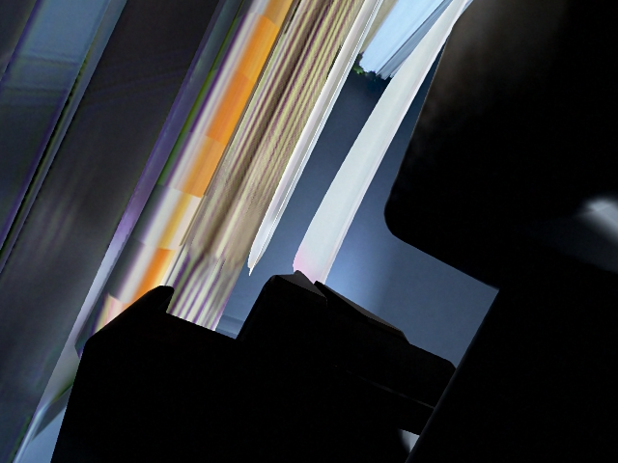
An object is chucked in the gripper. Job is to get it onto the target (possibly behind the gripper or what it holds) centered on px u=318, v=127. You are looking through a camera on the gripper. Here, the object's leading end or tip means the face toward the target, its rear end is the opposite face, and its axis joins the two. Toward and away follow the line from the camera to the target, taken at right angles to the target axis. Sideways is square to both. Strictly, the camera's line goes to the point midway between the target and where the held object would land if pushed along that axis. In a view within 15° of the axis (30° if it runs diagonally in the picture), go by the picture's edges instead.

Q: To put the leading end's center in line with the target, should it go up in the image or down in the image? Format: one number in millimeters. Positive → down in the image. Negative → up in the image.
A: -12.6

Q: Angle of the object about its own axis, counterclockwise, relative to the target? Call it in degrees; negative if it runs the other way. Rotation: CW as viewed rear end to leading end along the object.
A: 3.6

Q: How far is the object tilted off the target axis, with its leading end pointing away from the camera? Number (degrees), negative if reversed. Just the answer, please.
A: 4.0

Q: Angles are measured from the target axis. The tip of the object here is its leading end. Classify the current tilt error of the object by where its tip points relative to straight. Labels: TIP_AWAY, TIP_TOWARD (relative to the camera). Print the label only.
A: TIP_AWAY

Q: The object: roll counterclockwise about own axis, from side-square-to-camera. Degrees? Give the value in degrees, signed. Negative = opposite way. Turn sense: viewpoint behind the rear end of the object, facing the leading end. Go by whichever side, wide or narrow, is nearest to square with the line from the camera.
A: -14.1
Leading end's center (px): [348, 166]
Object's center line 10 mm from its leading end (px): [359, 173]
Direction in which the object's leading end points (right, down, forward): [-0.88, -0.44, -0.17]
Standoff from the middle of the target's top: 32.3 mm
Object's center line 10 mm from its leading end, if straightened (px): [359, 173]
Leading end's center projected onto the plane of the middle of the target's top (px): [309, 144]
